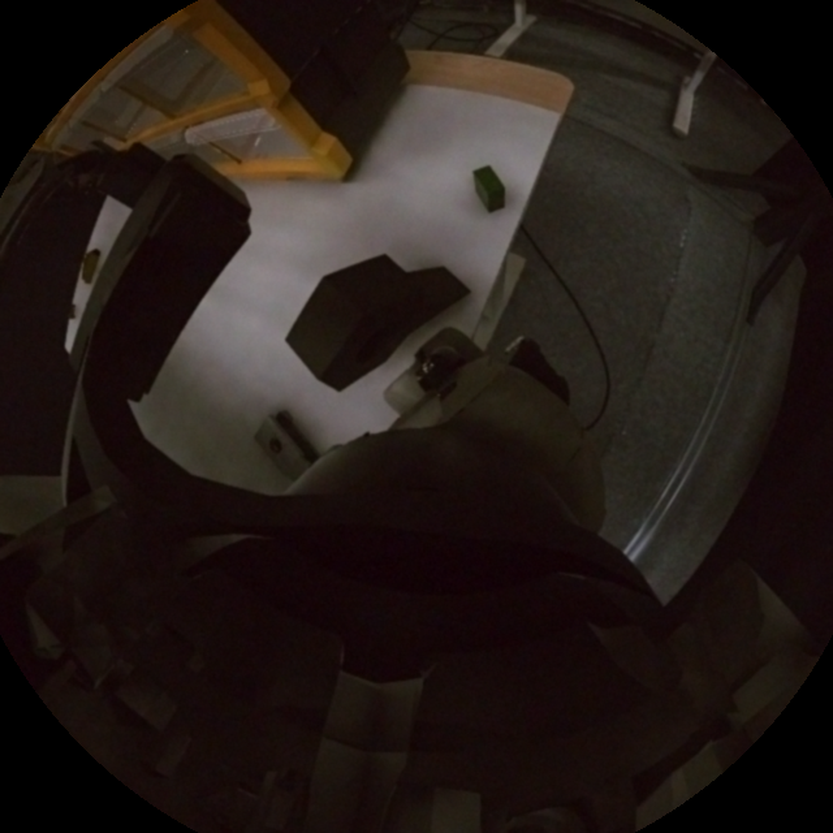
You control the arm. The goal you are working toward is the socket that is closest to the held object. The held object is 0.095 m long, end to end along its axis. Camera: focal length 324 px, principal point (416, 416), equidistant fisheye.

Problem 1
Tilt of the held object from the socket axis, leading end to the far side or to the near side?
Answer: Near side
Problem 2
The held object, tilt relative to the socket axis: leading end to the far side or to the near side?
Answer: Near side
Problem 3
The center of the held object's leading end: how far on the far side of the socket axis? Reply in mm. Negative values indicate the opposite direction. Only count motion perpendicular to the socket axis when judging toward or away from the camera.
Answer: -3
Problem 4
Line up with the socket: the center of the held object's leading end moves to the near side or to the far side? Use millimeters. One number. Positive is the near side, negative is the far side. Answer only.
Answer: -3
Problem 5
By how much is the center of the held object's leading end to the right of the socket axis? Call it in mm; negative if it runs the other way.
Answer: -2
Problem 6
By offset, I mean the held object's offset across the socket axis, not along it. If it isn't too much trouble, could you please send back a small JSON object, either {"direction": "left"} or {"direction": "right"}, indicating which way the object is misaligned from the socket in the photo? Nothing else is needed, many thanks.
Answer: {"direction": "left"}
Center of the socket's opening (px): (377, 344)
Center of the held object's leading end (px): (400, 375)
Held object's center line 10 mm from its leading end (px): (413, 390)
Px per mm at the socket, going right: 1.9
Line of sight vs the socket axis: 71°
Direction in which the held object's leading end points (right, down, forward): [-0.68, -0.72, -0.14]
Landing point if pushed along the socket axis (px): (372, 346)
